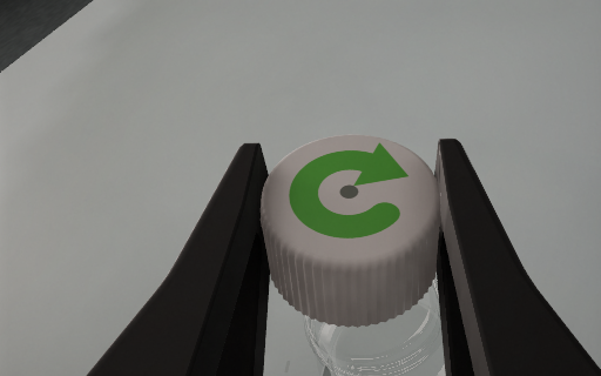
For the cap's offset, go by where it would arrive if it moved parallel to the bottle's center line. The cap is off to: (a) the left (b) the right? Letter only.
b
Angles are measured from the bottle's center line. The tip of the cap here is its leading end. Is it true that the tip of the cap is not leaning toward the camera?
Yes
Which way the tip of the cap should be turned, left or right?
It should be turned to the right.
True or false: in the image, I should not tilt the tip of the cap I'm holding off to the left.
True
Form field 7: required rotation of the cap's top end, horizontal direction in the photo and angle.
Left, 13°
